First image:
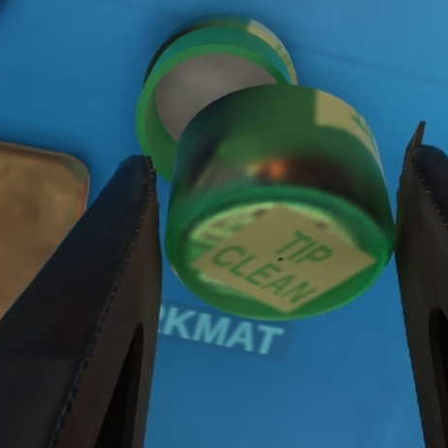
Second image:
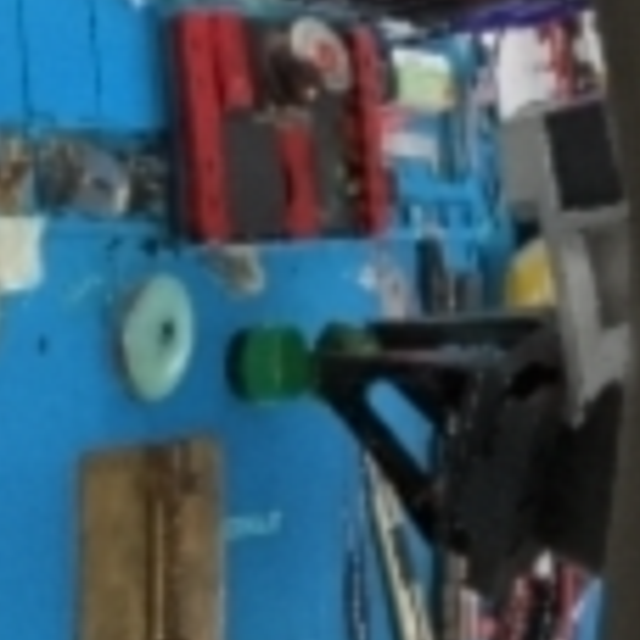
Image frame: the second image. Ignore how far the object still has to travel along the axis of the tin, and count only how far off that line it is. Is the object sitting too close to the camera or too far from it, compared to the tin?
Too far

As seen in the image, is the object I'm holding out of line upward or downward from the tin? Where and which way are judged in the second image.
downward

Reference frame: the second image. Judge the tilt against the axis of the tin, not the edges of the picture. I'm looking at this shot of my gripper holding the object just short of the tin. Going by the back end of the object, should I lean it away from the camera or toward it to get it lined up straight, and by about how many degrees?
Toward the camera, 4°

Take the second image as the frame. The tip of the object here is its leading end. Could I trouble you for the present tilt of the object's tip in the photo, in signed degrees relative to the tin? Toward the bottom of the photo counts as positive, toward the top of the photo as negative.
-19°

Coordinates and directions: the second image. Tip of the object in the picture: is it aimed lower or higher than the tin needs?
higher

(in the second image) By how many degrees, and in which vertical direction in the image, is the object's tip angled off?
19° up
